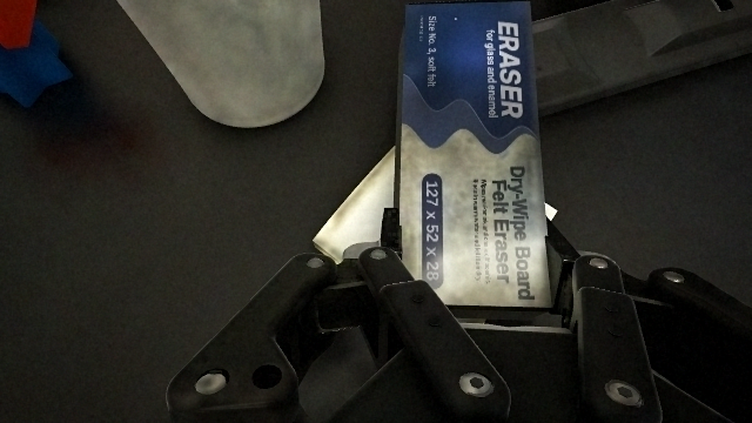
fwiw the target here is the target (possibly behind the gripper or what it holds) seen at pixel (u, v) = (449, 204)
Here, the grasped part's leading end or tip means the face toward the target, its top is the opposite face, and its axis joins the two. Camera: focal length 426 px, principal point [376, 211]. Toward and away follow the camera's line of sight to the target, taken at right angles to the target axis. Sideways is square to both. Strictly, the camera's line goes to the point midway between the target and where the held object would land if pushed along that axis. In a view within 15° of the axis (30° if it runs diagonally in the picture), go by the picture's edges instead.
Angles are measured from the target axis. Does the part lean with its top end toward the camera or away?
toward
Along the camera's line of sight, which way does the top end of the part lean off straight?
Toward the camera
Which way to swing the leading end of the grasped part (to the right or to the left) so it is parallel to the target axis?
Left
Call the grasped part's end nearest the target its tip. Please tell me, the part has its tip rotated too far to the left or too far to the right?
Too far to the right.
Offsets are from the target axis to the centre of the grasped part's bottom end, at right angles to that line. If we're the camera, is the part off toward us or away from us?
away from us
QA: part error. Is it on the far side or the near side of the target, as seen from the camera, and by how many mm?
Far side, 13.7 mm
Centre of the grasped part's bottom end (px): [456, 168]
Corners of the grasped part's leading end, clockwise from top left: [398, 45], [512, 44], [528, 321], [389, 316]
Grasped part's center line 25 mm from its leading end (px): [463, 142]
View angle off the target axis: 26°
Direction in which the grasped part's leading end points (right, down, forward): [0.07, 0.30, 0.95]
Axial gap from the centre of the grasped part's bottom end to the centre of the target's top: 8.2 mm
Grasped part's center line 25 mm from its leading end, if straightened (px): [468, 136]
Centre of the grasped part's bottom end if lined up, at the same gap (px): [452, 196]
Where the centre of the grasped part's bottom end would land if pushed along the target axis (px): [453, 176]
